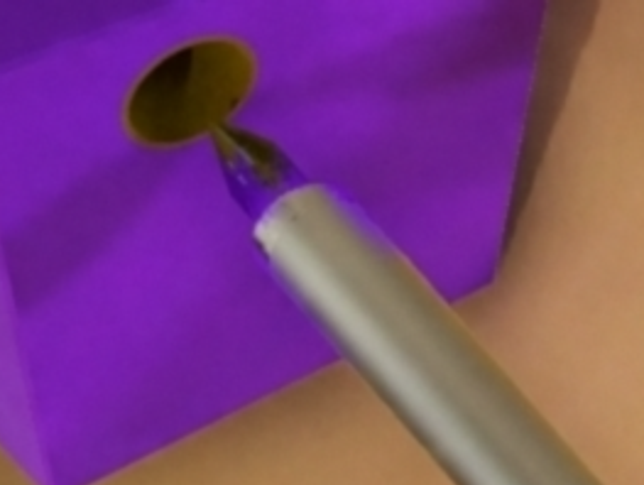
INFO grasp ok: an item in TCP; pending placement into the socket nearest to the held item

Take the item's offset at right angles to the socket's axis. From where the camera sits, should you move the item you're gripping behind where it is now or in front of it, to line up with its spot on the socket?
In front

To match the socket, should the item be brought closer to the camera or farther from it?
Closer

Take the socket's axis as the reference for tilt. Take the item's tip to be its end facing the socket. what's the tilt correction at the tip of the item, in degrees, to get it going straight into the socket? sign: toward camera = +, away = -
+8°

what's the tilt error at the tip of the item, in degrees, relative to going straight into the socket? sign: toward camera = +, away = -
-8°
